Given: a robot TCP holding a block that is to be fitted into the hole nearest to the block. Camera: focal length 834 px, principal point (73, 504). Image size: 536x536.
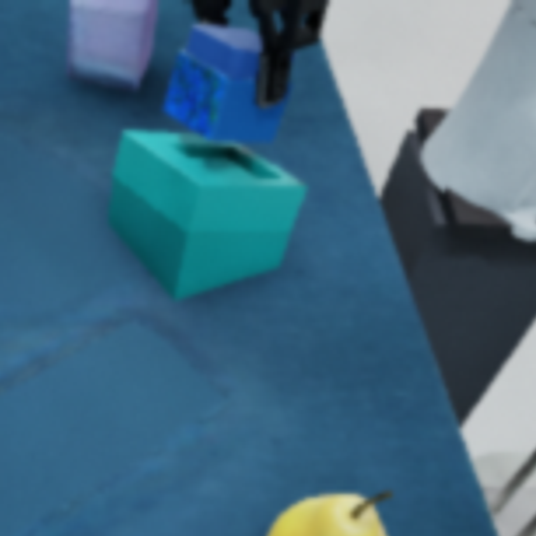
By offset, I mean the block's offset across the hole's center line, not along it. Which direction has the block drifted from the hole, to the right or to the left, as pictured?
It has drifted to the left.
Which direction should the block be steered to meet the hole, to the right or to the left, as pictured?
It should be steered to the right.
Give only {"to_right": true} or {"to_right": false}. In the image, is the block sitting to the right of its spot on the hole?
{"to_right": false}
